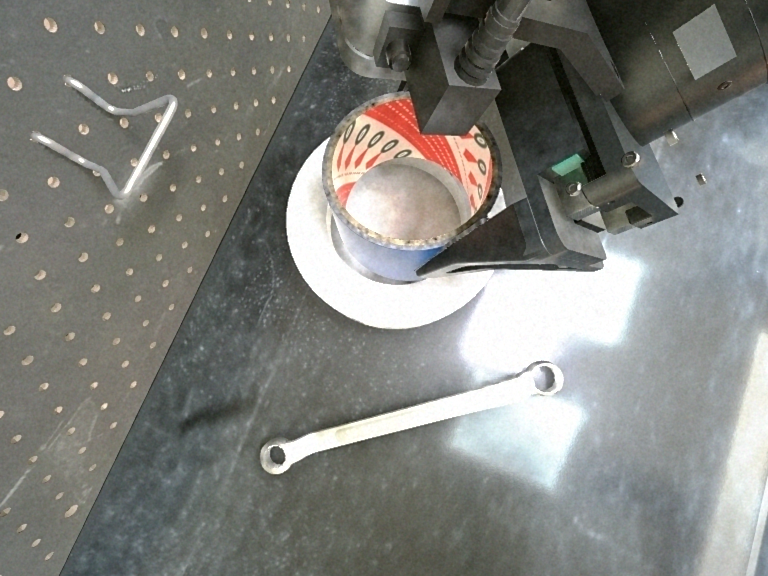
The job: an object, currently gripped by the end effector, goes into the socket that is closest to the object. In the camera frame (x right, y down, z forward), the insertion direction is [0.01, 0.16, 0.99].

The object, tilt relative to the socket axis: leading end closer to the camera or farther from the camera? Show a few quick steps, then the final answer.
If it were straight, the object would be seen about 21° from end-on
It's seen about 26° from end-on
Its rear end leans 26 - 21 = 5° farther from the camera, so its leading end points closer to the camera
So: Closer
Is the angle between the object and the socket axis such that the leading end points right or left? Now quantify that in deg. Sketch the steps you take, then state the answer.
Leading end at (407, 212)
30 mm back along its center line: (409, 185)
If it were straight, that would be at (411, 191)
The difference has a component of 1.9 px left
At about 1.97 px/mm, that's 1.9 / 1.97 = 1.0 mm
Its rear end leans asin(1.0 / 30) = 2° that way, so its leading end points right
So: Right, 2°
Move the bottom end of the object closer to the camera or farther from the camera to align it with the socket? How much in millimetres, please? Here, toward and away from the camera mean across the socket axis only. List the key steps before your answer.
Leading end at (407, 212), socket at (396, 215)
Gap along the axis ≈ 5.4 mm
Pushed straight in, it lands at (407, 215)
Its miss has a component of 1.4 px farther from the camera
Scale that way ≈ 1.59 px/mm
Offset = 1.4 / 1.59 = 0.9 mm
So: Closer, 0.9 mm
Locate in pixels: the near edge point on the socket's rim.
(388, 284)
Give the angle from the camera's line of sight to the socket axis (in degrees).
20°
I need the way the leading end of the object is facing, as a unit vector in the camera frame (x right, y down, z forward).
[0.03, 0.26, 0.97]
